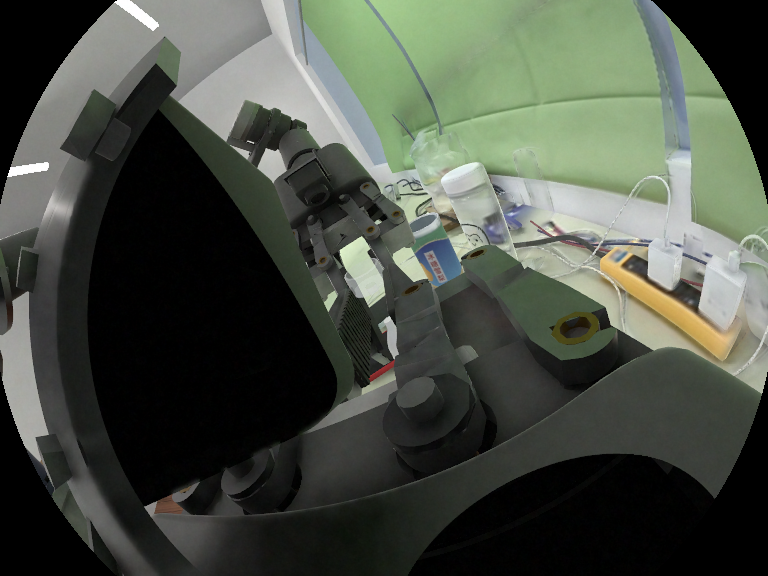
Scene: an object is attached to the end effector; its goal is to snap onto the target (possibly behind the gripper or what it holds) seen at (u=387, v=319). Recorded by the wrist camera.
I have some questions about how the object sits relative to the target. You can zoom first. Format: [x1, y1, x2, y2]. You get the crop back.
[320, 250, 420, 350]
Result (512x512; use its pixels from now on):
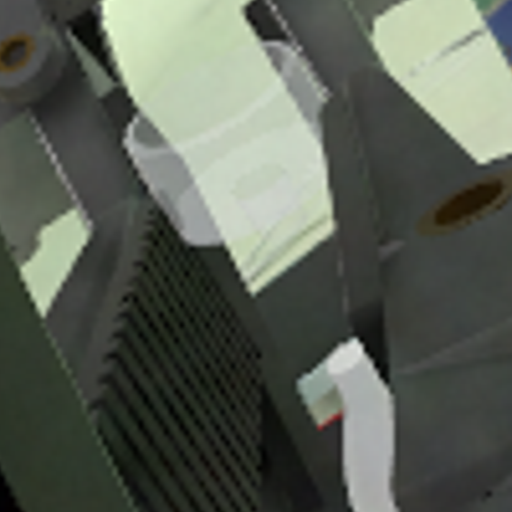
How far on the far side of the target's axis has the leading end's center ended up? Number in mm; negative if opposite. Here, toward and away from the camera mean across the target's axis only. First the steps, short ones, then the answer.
Leading end at (285, 227), target at (345, 357)
Gap along the axis ≈ 13.4 mm
Pushed straight on, it lands at (347, 319)
Its miss has a component of 30.4 px to the far side
Scale that way ≈ 4.92 px/mm
Offset = 30.4 / 4.92 = 6.2 mm
=> 6.2
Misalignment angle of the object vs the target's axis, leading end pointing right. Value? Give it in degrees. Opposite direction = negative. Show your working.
Leading end at (285, 227)
10 mm back along its center line: (240, 150)
If it were straight, that would be at (234, 153)
The difference has a component of 5.9 px right
At about 9.97 px/mm, that's 5.9 / 9.97 = 0.6 mm
Its rear end leans asin(0.6 / 10) = 3° that way, so its leading end points left
=> -3
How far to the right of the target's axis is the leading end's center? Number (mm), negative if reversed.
2.5
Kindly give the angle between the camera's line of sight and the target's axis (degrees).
58
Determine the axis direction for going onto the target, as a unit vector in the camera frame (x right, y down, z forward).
[0.49, 0.75, 0.44]
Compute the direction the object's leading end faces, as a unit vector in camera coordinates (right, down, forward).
[0.43, 0.78, 0.46]
